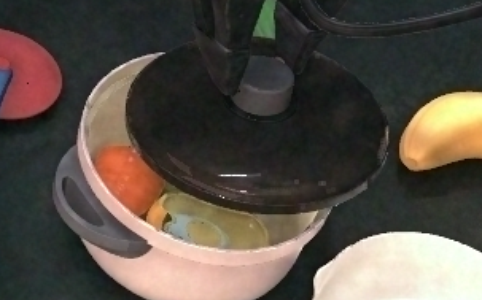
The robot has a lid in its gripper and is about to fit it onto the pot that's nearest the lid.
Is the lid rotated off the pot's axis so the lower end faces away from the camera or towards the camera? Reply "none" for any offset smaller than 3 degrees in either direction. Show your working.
If it were straight, the lid would be seen about 46° from end-on
It's seen about 52° from end-on
Its upper end leans 52 - 46 = 6° away from the camera, so its lower end points towards the camera
Final answer: towards
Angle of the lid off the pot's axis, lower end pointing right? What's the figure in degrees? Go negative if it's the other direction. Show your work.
Lower end at [256, 127]
20 mm back along its center line: [262, 91]
If it were straight, that would be at [269, 96]
The difference has a component of 7.8 px left
At about 2.35 px/mm, that's 7.8 / 2.35 = 3.3 mm
Its upper end leans asin(3.3 / 20) = 9° that way, so its lower end points right
Final answer: +9
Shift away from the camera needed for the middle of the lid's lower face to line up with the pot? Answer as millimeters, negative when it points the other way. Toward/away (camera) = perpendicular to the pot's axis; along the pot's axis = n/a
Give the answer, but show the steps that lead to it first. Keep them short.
Lower end at [256, 127], pot at [212, 146]
Gap along the axis ≈ 14.7 mm
Pushed straight on, it lands at [247, 149]
Its miss has a component of 9.5 px away from the camera
Scale that way ≈ 1.62 px/mm
Offset = 9.5 / 1.62 = 5.9 mm
Final answer: -5.9
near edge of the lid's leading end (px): [222, 209]
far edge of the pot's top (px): [246, 63]
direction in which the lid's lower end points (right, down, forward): [-0.11, 0.79, 0.60]
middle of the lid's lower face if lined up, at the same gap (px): [220, 123]
